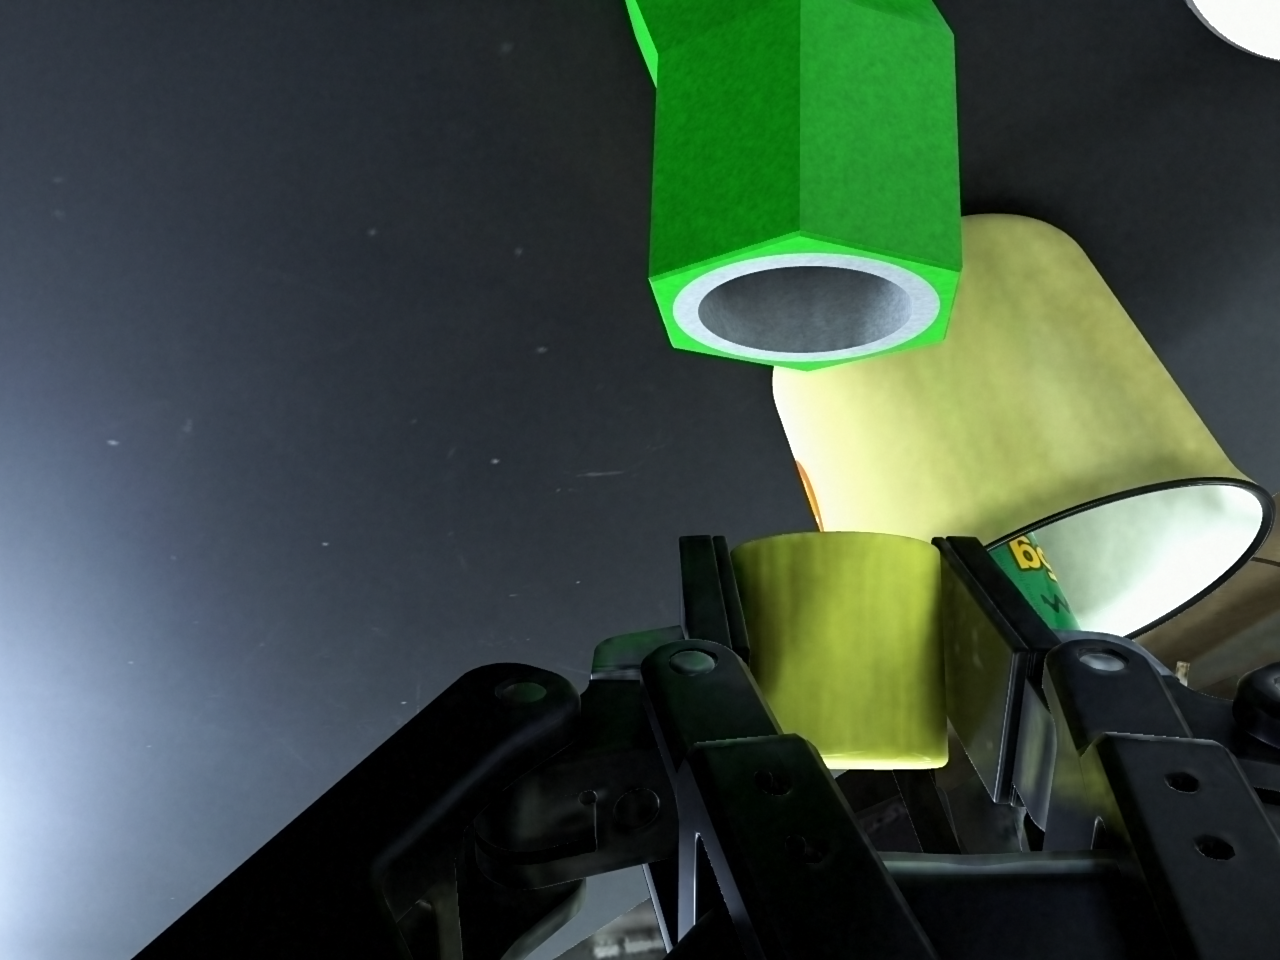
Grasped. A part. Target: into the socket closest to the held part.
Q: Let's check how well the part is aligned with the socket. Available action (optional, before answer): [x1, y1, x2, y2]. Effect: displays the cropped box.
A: [520, 90, 1260, 830]
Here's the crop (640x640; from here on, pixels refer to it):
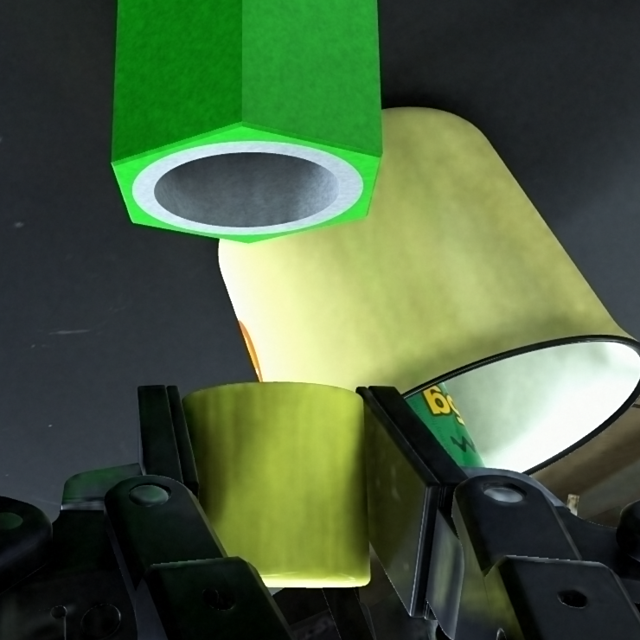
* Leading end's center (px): (270, 402)
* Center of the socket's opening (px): (245, 193)
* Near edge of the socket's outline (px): (244, 152)
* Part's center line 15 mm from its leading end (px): (272, 491)
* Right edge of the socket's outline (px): (339, 190)
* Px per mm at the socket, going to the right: 6.0
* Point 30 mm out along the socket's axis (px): (245, 364)
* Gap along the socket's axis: 34.3 mm
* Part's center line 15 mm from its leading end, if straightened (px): (271, 491)
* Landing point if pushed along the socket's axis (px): (269, 212)
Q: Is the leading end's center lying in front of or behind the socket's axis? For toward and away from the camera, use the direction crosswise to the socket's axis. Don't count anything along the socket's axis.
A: Behind
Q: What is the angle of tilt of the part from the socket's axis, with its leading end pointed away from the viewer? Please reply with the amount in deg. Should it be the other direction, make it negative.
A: 1
